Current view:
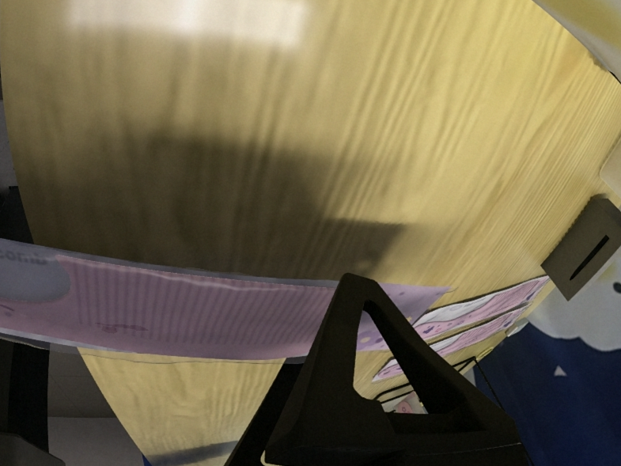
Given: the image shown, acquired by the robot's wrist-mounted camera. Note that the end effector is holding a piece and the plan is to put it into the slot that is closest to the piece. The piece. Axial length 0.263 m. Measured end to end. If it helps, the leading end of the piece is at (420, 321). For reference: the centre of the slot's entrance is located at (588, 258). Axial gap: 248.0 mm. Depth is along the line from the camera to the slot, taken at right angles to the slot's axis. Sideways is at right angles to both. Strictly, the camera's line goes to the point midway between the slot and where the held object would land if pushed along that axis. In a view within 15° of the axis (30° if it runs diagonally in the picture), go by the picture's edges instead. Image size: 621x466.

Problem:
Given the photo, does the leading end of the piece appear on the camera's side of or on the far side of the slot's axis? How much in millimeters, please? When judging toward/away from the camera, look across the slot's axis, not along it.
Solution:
0 mm

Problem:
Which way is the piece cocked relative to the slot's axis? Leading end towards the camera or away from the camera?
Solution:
Away

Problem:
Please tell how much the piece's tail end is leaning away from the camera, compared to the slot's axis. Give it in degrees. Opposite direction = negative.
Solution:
-6

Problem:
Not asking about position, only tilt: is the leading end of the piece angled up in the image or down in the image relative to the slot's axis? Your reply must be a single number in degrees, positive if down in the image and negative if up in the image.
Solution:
7

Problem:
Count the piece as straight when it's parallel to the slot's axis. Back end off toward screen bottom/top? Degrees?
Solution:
Toward screen top, 7°

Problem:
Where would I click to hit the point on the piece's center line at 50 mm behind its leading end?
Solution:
(342, 327)

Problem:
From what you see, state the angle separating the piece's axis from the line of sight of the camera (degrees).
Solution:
44°

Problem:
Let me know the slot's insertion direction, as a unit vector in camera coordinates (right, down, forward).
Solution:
[0.90, 0.00, 0.44]

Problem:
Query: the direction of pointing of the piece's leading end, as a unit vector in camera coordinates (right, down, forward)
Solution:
[0.87, 0.15, 0.48]

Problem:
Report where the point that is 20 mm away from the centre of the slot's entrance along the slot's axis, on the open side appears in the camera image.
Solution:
(581, 261)

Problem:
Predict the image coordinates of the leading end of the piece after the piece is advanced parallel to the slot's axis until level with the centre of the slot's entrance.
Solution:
(588, 259)

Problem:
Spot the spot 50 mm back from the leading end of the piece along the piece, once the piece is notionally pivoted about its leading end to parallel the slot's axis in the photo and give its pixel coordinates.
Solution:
(338, 341)
